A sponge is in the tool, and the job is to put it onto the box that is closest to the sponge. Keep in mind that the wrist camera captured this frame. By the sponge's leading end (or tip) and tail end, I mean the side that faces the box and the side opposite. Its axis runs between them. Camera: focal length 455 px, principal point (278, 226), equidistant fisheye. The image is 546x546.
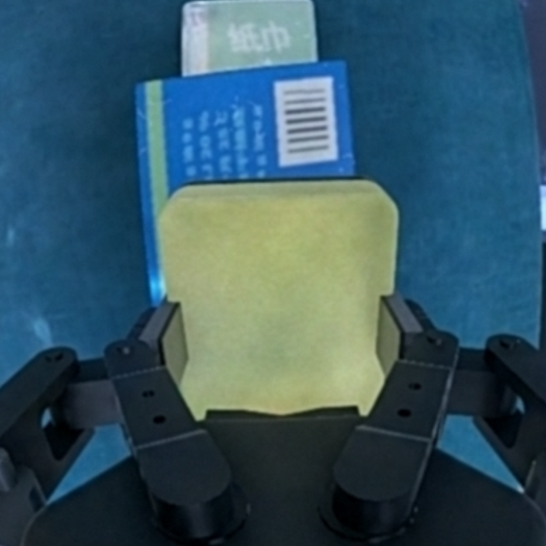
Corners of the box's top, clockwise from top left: (134, 73), (346, 59), (368, 479), (184, 500)

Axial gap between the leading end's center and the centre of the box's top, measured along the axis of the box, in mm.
Unclear from nearly end-on: probably 34 to 56 mm. A side view would settle it.
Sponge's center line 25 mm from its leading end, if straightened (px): (288, 336)
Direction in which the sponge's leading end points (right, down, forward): [-0.01, -0.32, 0.95]
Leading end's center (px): (281, 317)

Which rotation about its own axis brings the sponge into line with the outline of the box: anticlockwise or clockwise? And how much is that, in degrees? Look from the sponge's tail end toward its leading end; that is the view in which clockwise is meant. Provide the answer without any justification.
Anticlockwise, 2°

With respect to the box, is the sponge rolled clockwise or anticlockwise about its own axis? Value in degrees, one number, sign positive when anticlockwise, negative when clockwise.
-2
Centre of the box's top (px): (259, 298)
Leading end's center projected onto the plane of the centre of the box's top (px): (272, 297)

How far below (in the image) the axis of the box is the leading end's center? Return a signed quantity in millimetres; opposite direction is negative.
-0.5
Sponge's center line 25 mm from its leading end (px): (282, 354)

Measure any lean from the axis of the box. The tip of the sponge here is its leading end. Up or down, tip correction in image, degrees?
Down 16°

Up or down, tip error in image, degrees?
Up 16°

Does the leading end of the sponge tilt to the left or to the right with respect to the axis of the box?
Right

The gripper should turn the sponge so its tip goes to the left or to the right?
So the tip goes to the left.
